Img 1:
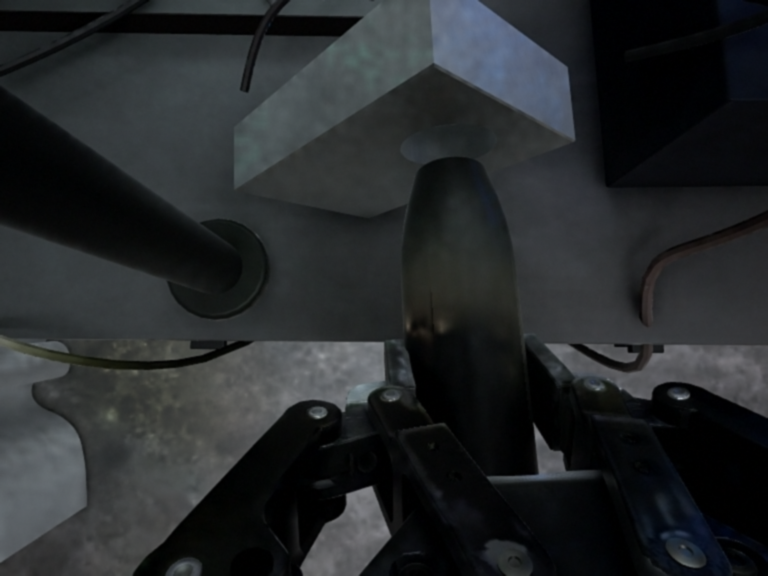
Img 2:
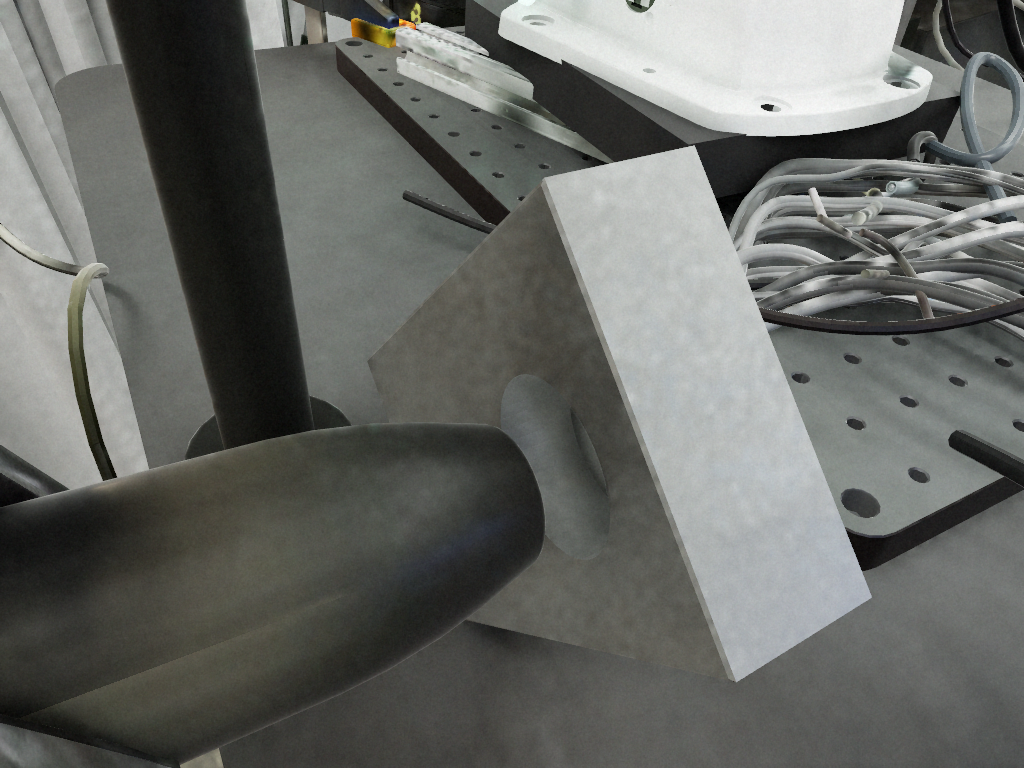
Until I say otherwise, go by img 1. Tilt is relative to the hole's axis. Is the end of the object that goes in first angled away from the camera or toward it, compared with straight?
away
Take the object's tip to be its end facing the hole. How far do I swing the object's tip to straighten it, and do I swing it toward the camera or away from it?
5°, toward the camera
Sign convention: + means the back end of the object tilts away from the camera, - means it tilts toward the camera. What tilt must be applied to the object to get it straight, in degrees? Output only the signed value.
+5
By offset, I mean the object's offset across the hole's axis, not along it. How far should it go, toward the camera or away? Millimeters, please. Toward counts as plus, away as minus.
+2.0 mm
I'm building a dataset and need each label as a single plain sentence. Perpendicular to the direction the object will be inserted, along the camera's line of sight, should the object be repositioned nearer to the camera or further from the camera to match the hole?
It should be repositioned nearer to the camera.
